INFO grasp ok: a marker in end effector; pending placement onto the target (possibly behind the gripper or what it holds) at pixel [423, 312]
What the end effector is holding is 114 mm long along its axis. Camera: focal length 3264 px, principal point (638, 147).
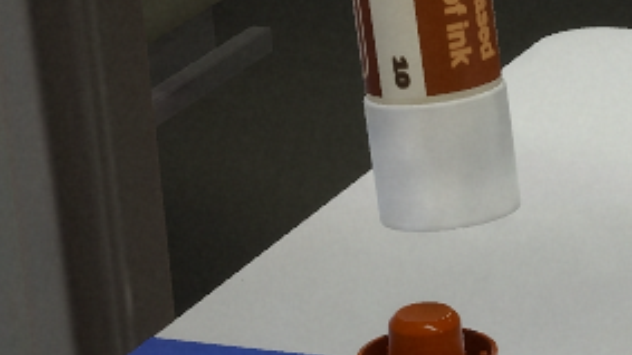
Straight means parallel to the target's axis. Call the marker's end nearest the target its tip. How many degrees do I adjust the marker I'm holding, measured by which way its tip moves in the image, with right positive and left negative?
-3°

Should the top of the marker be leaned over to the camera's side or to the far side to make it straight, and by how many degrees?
To the camera's side, 6 degrees.

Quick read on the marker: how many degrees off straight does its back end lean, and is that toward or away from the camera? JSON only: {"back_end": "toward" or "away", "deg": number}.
{"back_end": "away", "deg": 6}

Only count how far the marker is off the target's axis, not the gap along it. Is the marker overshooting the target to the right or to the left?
right

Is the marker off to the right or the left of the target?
It's off to the right.

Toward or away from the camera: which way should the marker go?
Toward the camera

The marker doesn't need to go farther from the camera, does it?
No, it doesn't.
